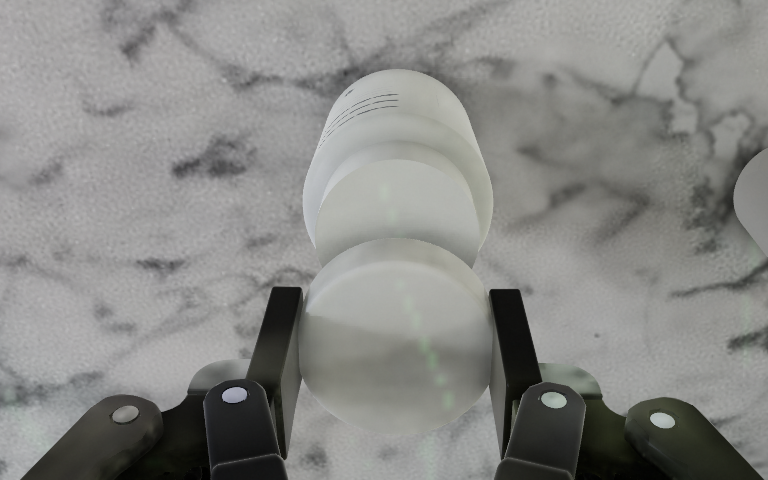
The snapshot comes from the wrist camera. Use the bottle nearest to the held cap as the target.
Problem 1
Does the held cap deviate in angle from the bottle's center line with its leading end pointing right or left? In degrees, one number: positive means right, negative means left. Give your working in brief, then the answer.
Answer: Leading end at (396,324)
10 mm back along its center line: (396,345)
If it were straight, that would be at (396,344)
The difference has a component of 0.1 px left
At about 4.28 px/mm, that's 0.1 / 4.28 = 0.0 mm
Its back end leans asin(0.0 / 10) = 0° that way
So: 0

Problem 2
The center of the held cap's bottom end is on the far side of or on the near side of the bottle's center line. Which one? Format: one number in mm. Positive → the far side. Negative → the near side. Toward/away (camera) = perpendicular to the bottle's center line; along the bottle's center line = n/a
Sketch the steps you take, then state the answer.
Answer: Leading end at (396,324), bottle at (396,238)
Gap along the axis ≈ 8.3 mm
Pushed straight on, it lands at (397,309)
Its miss has a component of 70.3 px to the far side
Scale that way ≈ 3.64 px/mm
Offset = 70.3 / 3.64 = 19.3 mm
So: +19.3

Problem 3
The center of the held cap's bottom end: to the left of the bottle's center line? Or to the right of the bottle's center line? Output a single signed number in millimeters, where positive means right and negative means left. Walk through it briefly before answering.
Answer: Leading end at (396,324), bottle at (396,238)
Gap along the axis ≈ 8.3 mm
Pushed straight on, it lands at (397,309)
Its miss has a component of 1.8 px right
Scale that way ≈ 3.99 px/mm
Offset = 1.8 / 3.99 = 0.5 mm
So: +0.5
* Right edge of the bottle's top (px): (479,240)
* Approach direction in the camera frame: [0.02, -0.37, 0.93]
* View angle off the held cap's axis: 29°
